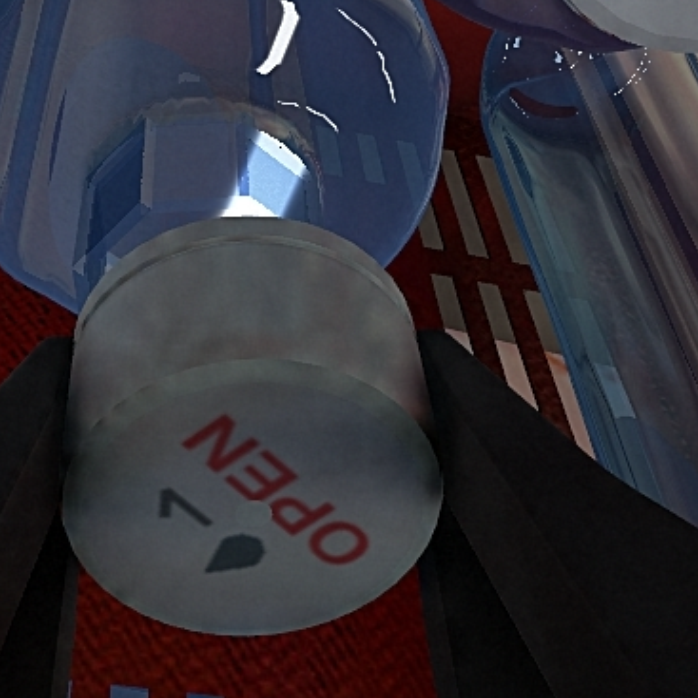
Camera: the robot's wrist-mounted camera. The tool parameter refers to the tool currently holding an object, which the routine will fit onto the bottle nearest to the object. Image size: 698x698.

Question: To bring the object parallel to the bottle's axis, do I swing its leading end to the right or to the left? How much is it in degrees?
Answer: 0°

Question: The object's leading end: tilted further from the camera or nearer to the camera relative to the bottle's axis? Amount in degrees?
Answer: further, 2°

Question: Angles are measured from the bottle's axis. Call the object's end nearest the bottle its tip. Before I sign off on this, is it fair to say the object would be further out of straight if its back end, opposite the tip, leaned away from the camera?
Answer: No

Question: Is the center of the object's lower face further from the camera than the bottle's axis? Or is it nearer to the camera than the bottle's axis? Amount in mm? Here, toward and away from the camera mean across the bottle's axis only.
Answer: 0 mm

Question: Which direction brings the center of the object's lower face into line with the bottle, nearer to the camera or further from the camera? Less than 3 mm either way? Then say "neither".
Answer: neither
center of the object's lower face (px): (244, 356)
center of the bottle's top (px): (203, 301)
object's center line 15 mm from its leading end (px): (251, 472)
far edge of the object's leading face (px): (246, 482)
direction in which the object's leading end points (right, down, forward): [-0.05, -0.48, 0.87]
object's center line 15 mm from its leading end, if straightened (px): (250, 477)
